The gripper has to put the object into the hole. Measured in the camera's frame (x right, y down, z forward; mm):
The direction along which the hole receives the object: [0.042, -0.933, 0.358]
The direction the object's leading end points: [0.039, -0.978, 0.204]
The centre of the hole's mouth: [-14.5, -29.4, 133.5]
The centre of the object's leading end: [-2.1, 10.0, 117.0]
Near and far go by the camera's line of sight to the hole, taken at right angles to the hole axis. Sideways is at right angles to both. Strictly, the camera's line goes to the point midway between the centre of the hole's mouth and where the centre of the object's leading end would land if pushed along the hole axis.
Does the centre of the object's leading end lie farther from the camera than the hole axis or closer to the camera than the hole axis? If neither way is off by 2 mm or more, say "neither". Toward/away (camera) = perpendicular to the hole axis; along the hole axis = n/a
Closer
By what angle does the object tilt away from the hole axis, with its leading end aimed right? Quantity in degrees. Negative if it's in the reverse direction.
-1
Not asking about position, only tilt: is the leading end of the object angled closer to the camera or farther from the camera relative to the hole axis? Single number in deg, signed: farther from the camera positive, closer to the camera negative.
-9
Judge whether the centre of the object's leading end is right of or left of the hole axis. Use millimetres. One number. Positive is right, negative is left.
14.1
